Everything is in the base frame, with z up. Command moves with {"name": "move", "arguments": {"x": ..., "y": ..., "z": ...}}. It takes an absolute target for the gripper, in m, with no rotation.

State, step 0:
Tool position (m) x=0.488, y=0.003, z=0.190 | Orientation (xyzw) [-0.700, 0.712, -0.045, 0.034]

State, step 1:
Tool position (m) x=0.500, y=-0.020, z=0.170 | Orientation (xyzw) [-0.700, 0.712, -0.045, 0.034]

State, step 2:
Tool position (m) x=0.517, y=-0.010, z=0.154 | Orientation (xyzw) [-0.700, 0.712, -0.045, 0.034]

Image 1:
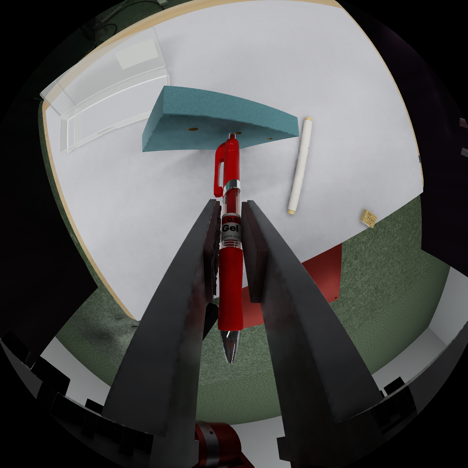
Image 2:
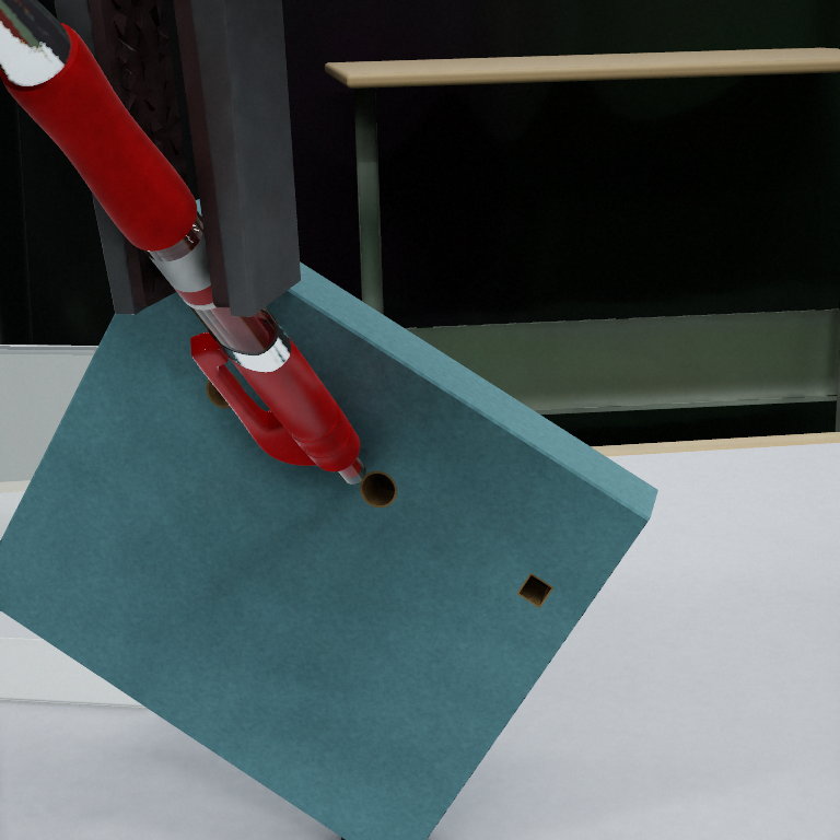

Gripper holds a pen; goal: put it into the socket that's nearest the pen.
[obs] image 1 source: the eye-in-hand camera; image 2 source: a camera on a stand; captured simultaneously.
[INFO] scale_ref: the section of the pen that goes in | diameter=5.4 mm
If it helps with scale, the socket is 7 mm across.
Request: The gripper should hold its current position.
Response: {"name": "move", "arguments": {"x": 0.517, "y": -0.010, "z": 0.154}}
